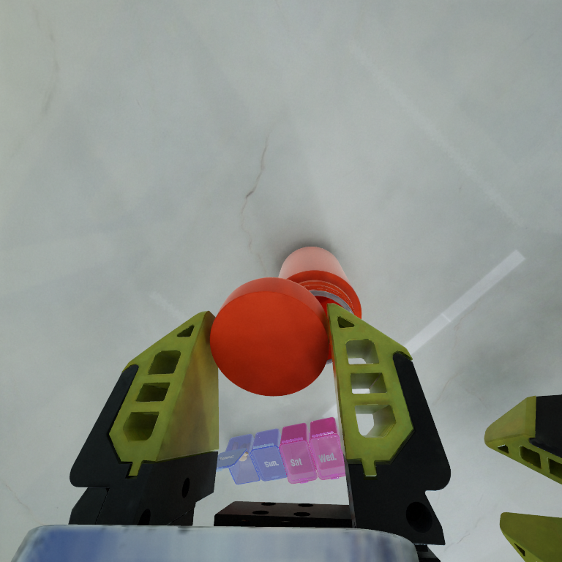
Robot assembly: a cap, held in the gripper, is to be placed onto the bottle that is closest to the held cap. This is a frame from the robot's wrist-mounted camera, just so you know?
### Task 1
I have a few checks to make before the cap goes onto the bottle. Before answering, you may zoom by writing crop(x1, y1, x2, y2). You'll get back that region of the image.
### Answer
crop(100, 220, 370, 490)
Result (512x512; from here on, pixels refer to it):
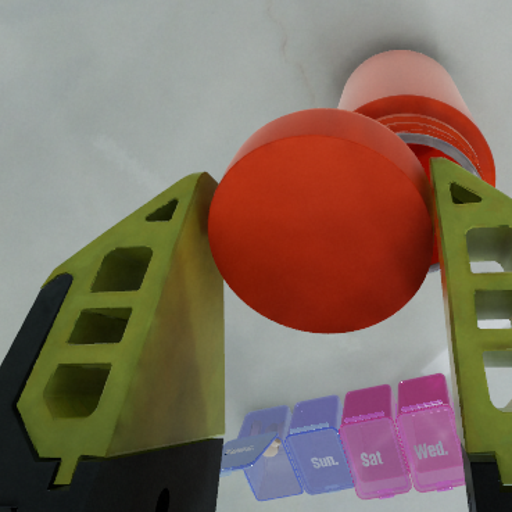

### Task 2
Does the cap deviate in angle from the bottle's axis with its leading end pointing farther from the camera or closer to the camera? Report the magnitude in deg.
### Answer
3.5° closer

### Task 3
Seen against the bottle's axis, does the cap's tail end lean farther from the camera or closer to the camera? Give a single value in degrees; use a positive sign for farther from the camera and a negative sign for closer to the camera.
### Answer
3.5

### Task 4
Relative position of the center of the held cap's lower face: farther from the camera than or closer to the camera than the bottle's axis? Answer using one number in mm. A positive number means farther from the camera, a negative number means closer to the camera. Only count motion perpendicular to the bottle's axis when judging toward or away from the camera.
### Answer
-3.7

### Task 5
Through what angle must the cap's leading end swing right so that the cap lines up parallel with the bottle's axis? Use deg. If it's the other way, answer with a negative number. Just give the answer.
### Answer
-0.9

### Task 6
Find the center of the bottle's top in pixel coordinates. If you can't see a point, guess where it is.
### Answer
(407, 208)

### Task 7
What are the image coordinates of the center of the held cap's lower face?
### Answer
(328, 201)

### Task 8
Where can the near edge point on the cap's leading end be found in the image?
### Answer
(332, 107)

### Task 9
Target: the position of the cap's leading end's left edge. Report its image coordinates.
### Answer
(231, 192)

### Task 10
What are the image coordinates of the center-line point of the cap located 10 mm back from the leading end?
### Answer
(323, 222)

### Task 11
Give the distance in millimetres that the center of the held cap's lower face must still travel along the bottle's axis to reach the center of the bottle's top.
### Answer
8.3 mm

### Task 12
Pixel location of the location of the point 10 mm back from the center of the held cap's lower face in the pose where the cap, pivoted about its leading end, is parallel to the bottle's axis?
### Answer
(324, 219)

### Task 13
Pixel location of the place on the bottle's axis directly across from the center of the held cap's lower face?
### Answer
(408, 222)

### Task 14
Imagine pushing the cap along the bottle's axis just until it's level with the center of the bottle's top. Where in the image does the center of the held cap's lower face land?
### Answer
(331, 188)
